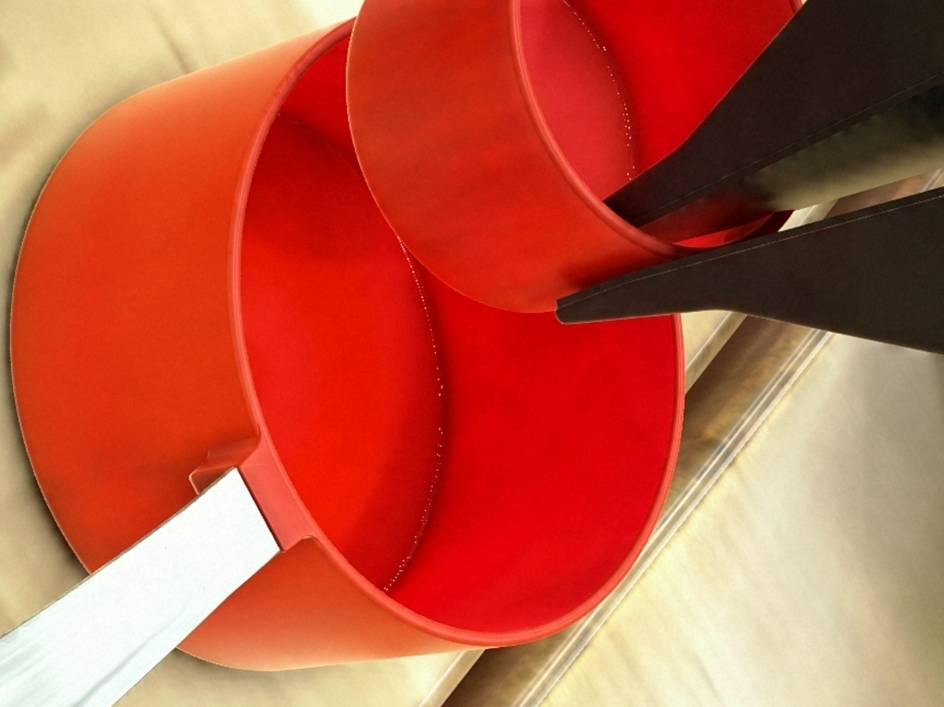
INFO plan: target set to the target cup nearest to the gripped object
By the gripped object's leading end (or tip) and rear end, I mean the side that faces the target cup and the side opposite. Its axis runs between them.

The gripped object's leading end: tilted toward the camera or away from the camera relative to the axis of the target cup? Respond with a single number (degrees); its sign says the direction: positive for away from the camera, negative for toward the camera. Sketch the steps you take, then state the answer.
Leading end at [488, 126]
30 mm back along its center line: [644, 65]
If it were straight, that would be at [662, 78]
The difference has a component of 12.7 px toward the camera
At about 5.09 px/mm, that's 12.7 / 5.09 = 2.5 mm
Its rear end leans asin(2.5 / 30) = 5° that way, so its leading end points away from the camera
=> +5
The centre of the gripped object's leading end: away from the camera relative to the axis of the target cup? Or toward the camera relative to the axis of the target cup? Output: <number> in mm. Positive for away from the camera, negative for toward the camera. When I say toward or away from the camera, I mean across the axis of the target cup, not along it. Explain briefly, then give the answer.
Leading end at [488, 126], target cup at [471, 322]
Gap along the axis ≈ 17.3 mm
Pushed straight in, it lands at [395, 152]
Its miss has a component of 31.7 px toward the camera
Scale that way ≈ 5.09 px/mm
Offset = 31.7 / 5.09 = 6.2 mm
=> -6.2
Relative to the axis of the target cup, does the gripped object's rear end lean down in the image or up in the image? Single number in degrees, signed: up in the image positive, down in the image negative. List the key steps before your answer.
Leading end at [488, 126]
30 mm back along its center line: [644, 65]
If it were straight, that would be at [662, 78]
The difference has a component of 16.1 px up in the image
At about 8.06 px/mm, that's 16.1 / 8.06 = 2.0 mm
Its rear end leans asin(2.0 / 30) = 4° that way, so its leading end points down in the image
=> +4
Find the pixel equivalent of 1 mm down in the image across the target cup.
7.4
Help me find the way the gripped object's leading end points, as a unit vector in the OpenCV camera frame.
[-0.64, 0.19, 0.74]
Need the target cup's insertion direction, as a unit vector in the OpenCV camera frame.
[-0.72, 0.15, 0.68]
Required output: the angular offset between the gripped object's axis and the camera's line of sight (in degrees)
44
